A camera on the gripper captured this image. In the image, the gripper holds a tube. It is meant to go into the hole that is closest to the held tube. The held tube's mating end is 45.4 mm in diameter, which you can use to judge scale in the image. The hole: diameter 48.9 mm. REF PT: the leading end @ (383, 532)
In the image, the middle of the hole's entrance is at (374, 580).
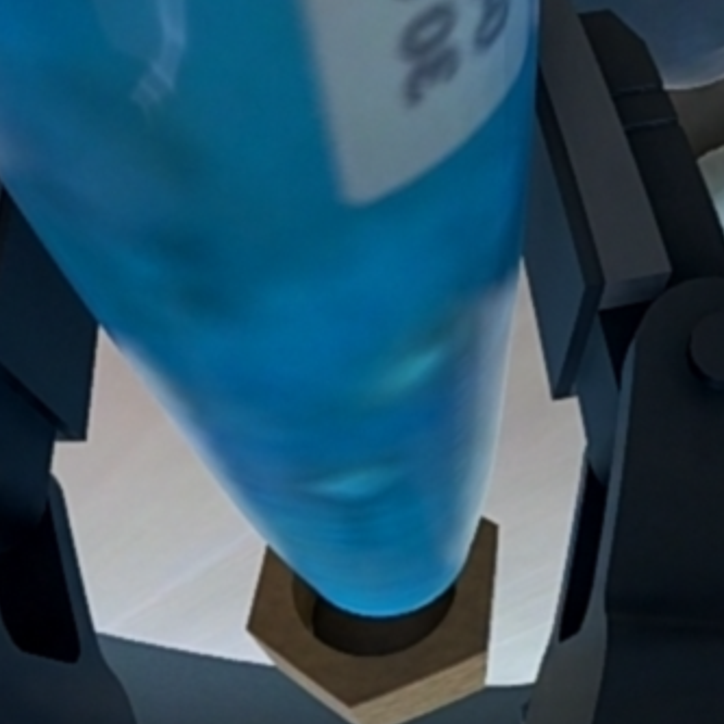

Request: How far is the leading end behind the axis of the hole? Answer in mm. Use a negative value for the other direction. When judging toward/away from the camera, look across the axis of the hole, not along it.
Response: -5.7

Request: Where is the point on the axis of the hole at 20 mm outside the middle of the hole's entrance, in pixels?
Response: (366, 556)

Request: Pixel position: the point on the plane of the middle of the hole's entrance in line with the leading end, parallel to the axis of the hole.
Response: (398, 591)

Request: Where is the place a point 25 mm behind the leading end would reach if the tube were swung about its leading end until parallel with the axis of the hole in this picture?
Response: (372, 489)

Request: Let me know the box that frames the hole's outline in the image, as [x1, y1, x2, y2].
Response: [292, 507, 457, 657]

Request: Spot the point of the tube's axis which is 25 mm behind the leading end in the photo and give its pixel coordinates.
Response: (376, 506)

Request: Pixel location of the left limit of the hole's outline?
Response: (293, 601)

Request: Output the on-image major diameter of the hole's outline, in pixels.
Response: 167

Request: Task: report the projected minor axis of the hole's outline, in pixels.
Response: 147

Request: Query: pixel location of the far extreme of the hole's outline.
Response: (354, 511)

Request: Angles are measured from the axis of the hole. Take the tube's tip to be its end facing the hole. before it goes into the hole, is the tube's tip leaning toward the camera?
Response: no

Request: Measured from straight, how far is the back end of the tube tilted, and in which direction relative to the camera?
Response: 10°, toward the camera
